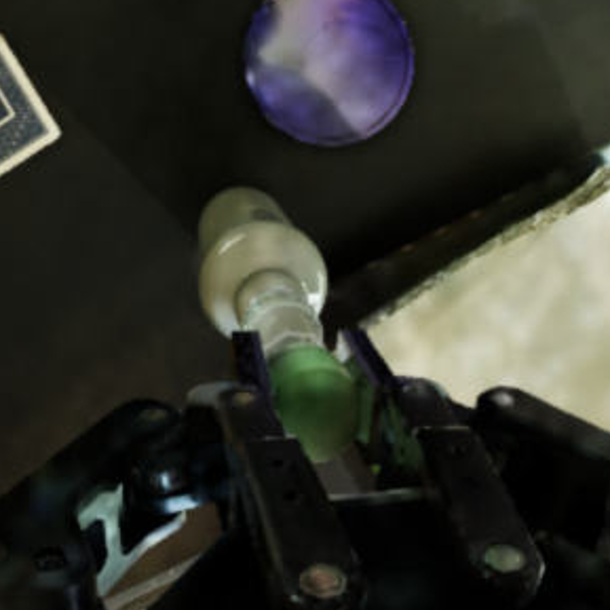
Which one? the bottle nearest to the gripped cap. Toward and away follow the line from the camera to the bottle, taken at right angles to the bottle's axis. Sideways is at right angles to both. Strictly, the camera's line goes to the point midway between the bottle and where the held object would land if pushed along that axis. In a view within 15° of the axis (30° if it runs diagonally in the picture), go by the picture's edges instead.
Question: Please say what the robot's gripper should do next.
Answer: Tilt the gripped cap's rear end 8° away from the camera, pivoting on its leading end. Move the gripped cap 5 mm towards the camera. Then push it straight on.
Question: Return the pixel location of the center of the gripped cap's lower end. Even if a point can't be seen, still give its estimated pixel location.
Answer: (299, 386)
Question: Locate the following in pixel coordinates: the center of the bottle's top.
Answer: (293, 364)
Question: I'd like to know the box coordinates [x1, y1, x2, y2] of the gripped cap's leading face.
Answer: [254, 342, 344, 428]
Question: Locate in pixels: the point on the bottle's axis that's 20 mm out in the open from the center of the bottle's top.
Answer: (306, 399)
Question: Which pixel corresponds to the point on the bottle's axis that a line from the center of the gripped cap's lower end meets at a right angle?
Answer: (296, 371)
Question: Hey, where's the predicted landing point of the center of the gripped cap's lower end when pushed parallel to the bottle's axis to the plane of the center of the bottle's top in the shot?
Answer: (297, 378)
